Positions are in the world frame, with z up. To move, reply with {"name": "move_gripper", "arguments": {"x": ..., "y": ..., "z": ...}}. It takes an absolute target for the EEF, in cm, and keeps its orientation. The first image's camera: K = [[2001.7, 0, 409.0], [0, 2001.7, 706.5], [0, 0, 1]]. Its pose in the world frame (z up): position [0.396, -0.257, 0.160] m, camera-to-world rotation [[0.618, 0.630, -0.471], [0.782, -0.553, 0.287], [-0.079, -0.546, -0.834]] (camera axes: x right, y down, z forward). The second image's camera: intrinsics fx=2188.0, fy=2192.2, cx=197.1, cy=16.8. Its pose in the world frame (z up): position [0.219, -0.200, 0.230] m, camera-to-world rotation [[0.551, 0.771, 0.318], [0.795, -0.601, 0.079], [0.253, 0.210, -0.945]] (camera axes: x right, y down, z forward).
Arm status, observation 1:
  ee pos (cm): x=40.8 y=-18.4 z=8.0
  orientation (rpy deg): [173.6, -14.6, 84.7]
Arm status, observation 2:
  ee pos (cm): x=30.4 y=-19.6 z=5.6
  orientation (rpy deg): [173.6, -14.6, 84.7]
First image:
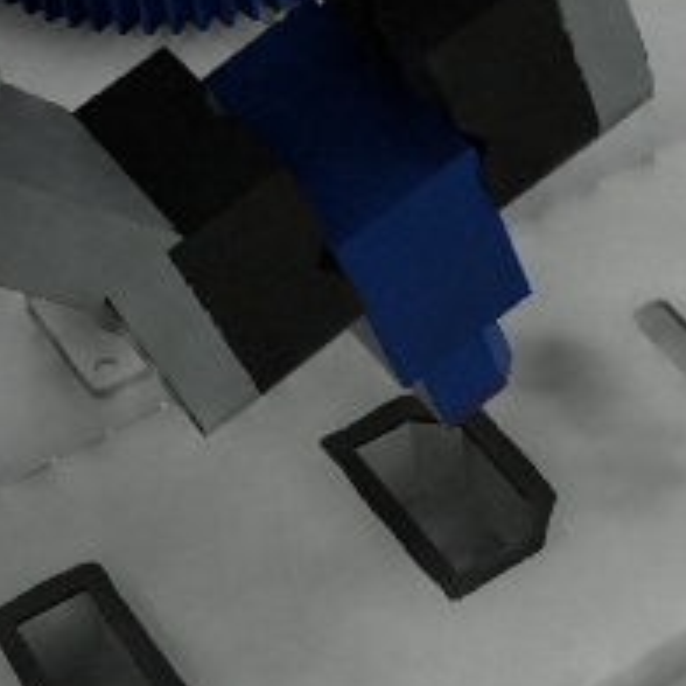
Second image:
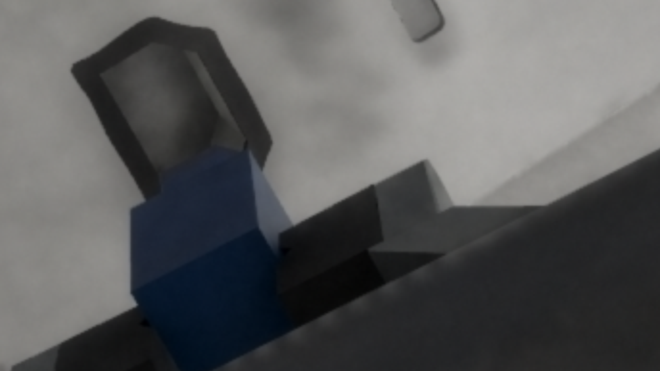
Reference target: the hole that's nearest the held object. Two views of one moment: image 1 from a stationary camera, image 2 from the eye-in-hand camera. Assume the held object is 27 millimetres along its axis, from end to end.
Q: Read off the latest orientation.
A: [173.6, -14.6, 84.7]
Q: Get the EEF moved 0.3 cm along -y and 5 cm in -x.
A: {"name": "move_gripper", "arguments": {"x": 25.4, "y": -19.9, "z": 5.6}}
